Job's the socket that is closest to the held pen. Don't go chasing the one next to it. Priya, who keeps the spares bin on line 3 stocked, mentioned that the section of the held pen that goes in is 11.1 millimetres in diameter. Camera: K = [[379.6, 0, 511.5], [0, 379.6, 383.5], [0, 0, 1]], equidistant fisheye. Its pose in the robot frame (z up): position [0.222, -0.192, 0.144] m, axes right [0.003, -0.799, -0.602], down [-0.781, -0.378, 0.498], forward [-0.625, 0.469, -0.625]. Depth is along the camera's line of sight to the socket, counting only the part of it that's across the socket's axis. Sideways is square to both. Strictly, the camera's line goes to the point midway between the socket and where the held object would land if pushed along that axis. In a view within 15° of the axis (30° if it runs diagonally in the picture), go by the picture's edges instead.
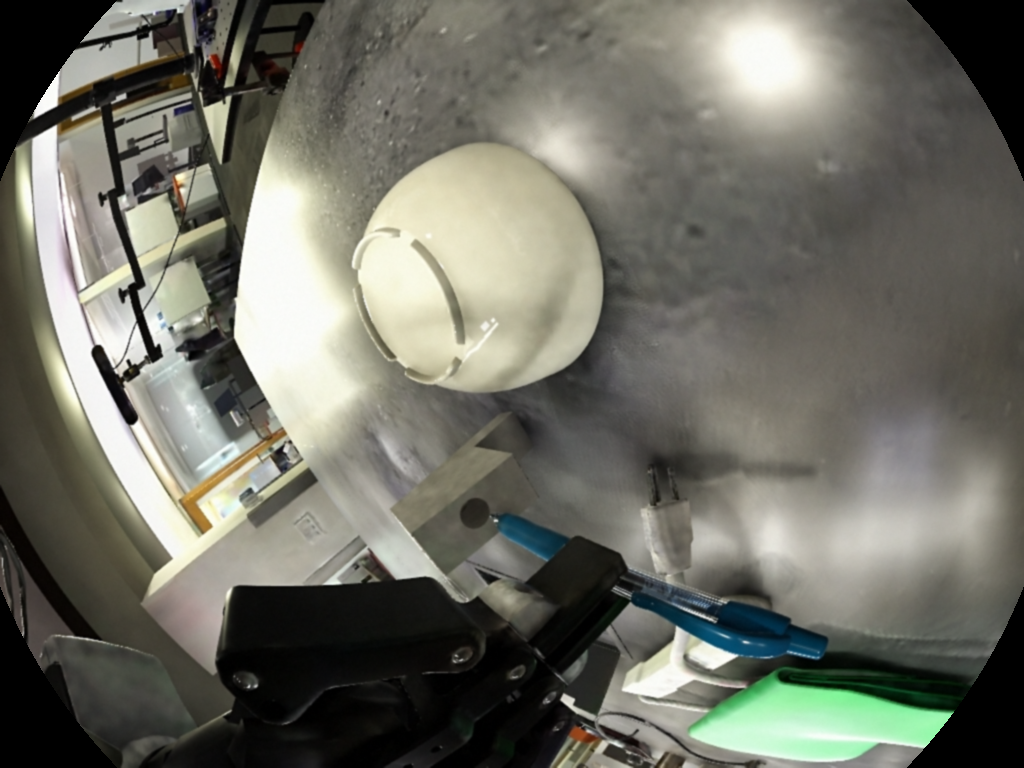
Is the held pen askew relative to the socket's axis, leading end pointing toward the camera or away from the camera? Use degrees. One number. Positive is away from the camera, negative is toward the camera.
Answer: -5.4
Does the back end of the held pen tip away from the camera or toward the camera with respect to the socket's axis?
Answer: Away
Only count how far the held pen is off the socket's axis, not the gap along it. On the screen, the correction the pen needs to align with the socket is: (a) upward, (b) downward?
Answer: (b) downward
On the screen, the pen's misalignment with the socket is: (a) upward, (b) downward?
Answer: (a) upward
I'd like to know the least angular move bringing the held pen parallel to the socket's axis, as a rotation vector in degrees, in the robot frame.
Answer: [-2, 0, 5]
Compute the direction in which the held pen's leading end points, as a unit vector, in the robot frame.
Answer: [-0.54, 0.82, -0.19]
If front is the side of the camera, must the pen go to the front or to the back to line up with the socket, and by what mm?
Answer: To the front, 5.5 mm.
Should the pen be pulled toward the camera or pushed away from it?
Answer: pulled
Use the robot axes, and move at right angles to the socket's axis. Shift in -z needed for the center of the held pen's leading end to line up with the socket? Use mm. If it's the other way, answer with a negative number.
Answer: -4.7
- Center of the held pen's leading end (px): x=492, y=515
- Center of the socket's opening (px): x=475, y=513
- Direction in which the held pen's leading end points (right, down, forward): [-0.55, 0.01, 0.84]
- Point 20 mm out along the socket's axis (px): x=494, y=524
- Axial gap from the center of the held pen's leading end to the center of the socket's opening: 5.2 mm
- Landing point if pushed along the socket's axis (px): x=487, y=513
